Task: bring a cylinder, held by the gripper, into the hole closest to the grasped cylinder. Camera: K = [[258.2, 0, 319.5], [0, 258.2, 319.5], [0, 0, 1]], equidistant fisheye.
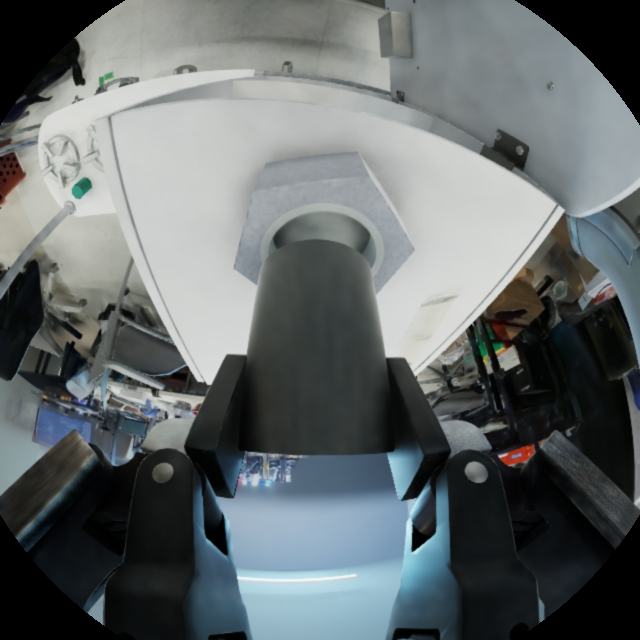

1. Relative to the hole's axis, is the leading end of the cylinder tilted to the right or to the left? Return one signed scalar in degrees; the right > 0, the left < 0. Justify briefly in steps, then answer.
Leading end at [315, 279]
50 mm back along its center line: [316, 414]
If it were straight, that would be at [317, 411]
The difference has a component of 1.8 px to the left
At about 3.52 px/mm, that's 1.8 / 3.52 = 0.5 mm
Its tail end leans asin(0.5 / 50) = 1° that way, so its leading end points to the right
Answer: 1
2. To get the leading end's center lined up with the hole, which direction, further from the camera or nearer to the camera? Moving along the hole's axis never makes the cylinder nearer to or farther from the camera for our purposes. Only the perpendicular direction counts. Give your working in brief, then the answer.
Leading end at [315, 279], hole at [322, 257]
Gap along the axis ≈ 11.3 mm
Pushed straight in, it lands at [315, 259]
Its miss has a component of 1.5 px further from the camera
Scale that way ≈ 1.84 px/mm
Offset = 1.5 / 1.84 = 0.8 mm
Answer: nearer
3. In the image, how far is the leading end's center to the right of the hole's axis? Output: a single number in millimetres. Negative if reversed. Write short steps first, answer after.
Leading end at [315, 279], hole at [322, 257]
Gap along the axis ≈ 11.3 mm
Pushed straight in, it lands at [315, 259]
Its miss has a component of 6.9 px to the left
Scale that way ≈ 2.45 px/mm
Offset = 6.9 / 2.45 = 2.8 mm
Answer: -2.8
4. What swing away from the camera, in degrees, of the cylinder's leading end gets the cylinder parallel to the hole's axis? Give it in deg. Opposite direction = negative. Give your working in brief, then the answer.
If it were straight, the cylinder would be seen about 45° from end-on
It's seen about 51° from end-on
Its tail end leans 51 - 45 = 6° further from the camera, so its leading end points nearer to the camera
Answer: 6
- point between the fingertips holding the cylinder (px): [316, 375]
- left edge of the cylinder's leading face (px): [260, 280]
